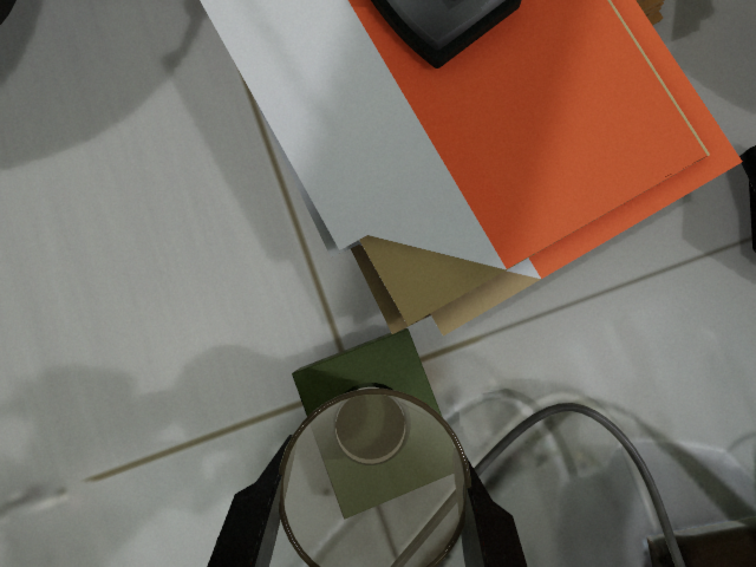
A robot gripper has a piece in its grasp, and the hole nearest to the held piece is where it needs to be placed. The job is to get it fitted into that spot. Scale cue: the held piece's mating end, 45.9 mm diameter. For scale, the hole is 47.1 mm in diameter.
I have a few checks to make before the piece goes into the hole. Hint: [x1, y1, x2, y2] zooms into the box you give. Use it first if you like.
[250, 340, 460, 550]
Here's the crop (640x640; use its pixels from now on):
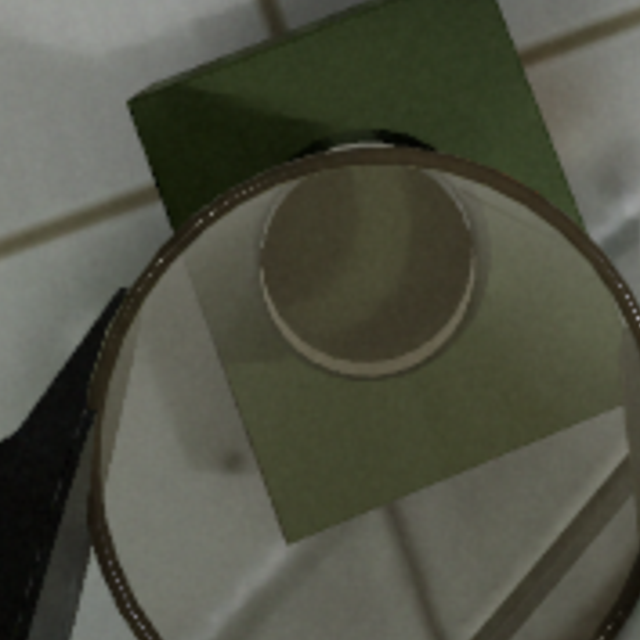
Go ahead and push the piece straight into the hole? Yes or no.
No. Shift the piece 2.2 mm down in the image. Then slide it straight in.
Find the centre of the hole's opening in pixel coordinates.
(368, 253)
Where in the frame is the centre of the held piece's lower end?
(367, 253)
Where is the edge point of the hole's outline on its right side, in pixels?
(491, 252)
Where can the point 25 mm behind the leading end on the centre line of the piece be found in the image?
(369, 288)
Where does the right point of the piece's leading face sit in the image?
(474, 252)
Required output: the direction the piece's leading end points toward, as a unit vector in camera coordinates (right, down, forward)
[-0.03, 0.10, 0.99]
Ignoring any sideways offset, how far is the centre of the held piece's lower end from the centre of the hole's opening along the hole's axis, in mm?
Unclear when looking along the axis: roughly 5 to 32 mm. A side view would help.
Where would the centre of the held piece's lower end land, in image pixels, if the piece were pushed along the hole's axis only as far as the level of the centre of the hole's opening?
(365, 242)
